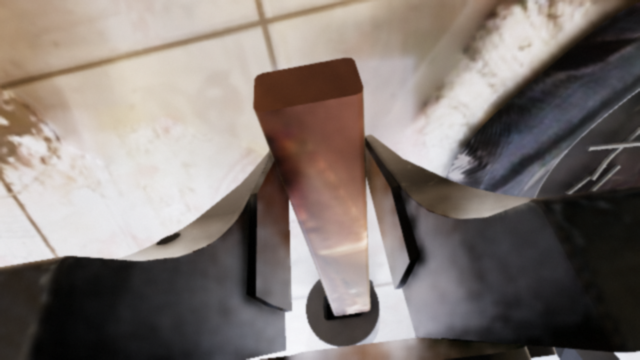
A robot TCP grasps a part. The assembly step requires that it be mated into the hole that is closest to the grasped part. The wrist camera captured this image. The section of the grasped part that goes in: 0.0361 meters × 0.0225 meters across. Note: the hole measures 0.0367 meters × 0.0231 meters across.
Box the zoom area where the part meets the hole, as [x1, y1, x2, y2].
[280, 240, 390, 350]
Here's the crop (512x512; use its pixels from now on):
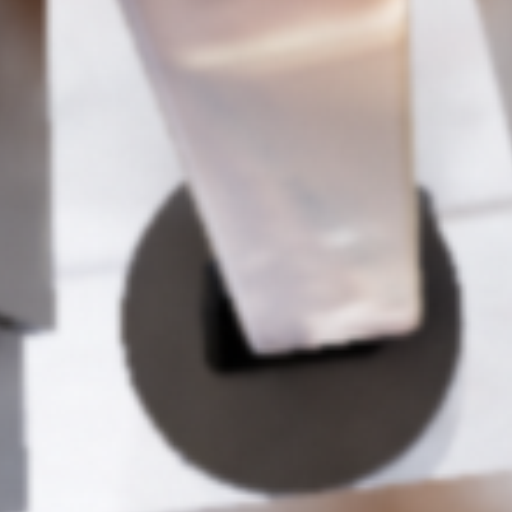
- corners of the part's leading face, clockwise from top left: (235, 247), (402, 221), (424, 328), (249, 356)
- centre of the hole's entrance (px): (288, 306)
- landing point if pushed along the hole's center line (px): (328, 288)

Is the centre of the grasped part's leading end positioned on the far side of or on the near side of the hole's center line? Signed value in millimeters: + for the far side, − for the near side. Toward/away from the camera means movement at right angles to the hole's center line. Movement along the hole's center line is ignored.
1
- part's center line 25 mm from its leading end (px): (320, 249)

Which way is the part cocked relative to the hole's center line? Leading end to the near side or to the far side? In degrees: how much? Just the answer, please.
1° to the far side
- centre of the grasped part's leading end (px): (327, 287)
